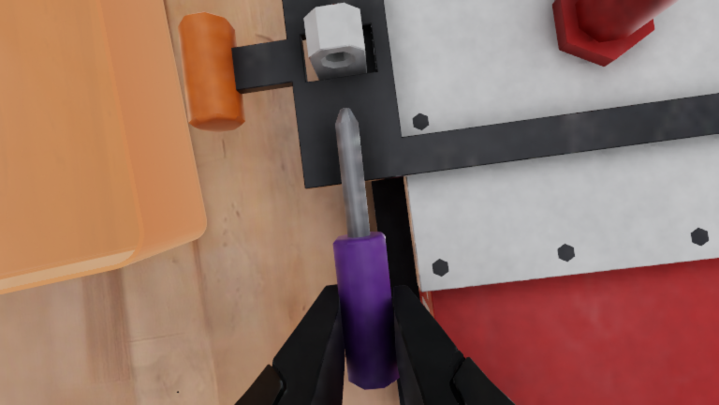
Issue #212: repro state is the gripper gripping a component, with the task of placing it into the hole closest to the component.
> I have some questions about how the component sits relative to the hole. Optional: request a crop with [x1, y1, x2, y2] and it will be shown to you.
[230, 20, 480, 270]
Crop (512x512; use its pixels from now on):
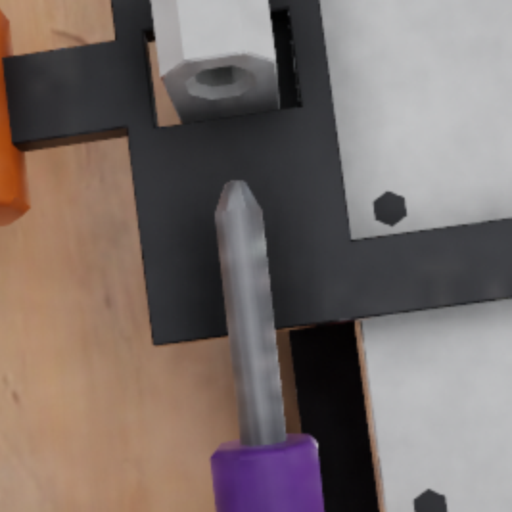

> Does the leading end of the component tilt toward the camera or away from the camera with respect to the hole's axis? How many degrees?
toward, 5 deg

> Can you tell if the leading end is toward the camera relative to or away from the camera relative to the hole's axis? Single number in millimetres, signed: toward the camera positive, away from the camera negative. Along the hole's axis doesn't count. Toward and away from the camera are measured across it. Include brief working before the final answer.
Leading end at (235, 181), hole at (221, 82)
Gap along the axis ≈ 16.7 mm
Pushed straight in, it lands at (218, 55)
Its miss has a component of 27.0 px toward the camera
Scale that way ≈ 3.3 px/mm
Offset = 27.0 / 3.3 = 8.2 mm
Answer: 8.2

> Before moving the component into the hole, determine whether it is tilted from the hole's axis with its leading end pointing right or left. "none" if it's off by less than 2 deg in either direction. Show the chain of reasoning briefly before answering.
Leading end at (235, 181)
30 mm back along its center line: (260, 410)
If it were straight, that would be at (264, 411)
The difference has a component of 4.2 px left
At about 7.66 px/mm, that's 4.2 / 7.66 = 0.5 mm
Its back end leans asin(0.5 / 30) = 1° that way, so its leading end points right
Answer: none
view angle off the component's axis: 79 deg
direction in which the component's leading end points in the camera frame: [-0.11, -0.99, -0.06]
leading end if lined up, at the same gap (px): (236, 199)
